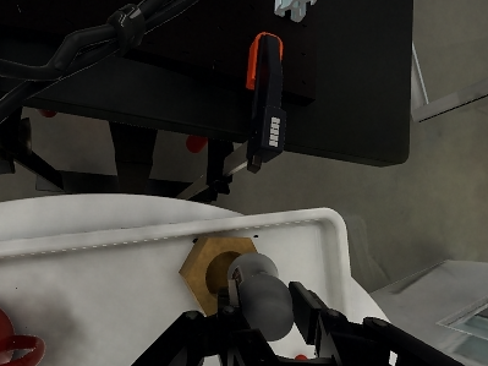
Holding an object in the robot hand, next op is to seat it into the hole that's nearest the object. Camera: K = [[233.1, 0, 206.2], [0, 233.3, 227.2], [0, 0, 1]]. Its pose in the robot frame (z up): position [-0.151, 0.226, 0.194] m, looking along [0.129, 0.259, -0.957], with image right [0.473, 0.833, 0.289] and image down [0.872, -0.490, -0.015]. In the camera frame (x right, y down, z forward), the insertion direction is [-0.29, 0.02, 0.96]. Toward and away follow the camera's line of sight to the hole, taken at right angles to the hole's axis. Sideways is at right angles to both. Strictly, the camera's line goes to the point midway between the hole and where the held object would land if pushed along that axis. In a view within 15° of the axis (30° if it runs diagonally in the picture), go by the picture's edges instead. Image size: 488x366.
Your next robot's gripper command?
Swing the object's tail end 18° toward the top of the picture and 13° to the far side, pivoting on its leading end. Move the object 8 mm toward the bottom of the picture and 14 mm to the near side. Then guide it straight in.

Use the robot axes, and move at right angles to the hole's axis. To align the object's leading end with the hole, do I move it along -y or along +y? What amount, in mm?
-y, 15 mm

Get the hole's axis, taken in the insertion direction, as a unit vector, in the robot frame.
[0.00, 0.00, -1.00]

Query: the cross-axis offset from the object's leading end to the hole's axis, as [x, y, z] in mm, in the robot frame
[-6.3, -14.8, 0.0]
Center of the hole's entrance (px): (230, 276)
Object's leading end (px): (252, 276)
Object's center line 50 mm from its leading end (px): (263, 304)
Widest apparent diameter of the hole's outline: 52 px
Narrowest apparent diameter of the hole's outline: 47 px
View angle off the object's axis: 23°
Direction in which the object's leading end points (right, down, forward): [0.04, -0.17, 0.98]

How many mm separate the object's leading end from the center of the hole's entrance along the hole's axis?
Hard to tell at this size: roughly 8 to 31 mm. A closer look would settle it.
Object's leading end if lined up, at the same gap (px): (235, 279)
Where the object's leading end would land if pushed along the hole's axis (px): (246, 273)
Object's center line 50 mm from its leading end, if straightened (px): (287, 290)
